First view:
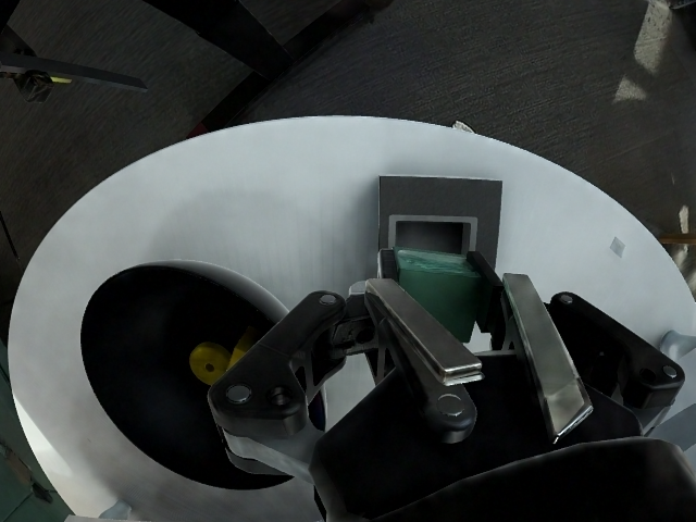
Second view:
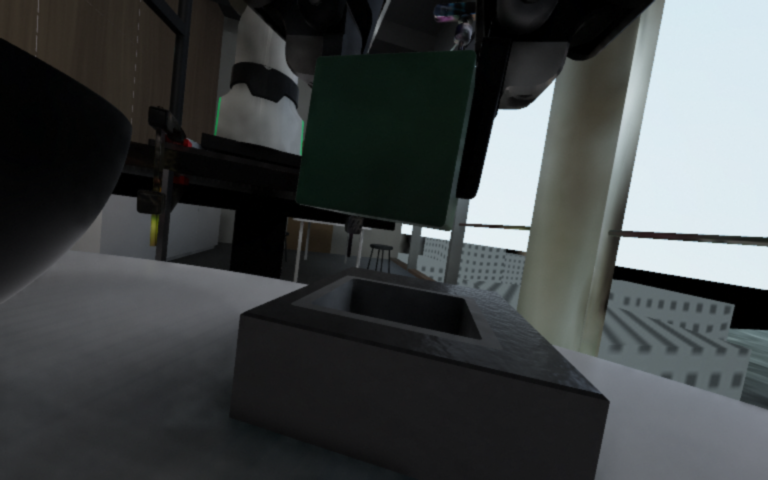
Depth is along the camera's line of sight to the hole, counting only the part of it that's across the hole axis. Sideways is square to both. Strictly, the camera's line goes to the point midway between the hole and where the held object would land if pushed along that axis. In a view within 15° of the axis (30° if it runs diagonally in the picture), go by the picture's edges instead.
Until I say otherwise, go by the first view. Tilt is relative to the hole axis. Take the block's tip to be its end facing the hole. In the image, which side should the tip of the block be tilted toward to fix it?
Right

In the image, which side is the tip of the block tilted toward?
Left

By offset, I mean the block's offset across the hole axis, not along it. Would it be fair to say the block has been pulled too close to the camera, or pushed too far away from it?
pushed

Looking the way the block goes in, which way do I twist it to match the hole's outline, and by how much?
Counterclockwise, 7°

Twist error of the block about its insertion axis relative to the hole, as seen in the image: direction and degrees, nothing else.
clockwise 7°

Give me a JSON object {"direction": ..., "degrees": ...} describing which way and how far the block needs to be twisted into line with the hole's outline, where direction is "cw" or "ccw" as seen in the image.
{"direction": "ccw", "degrees": 7}

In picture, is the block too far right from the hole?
No

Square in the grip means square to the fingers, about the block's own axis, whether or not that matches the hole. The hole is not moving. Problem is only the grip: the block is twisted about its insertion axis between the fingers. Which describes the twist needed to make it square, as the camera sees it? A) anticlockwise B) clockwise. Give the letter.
A
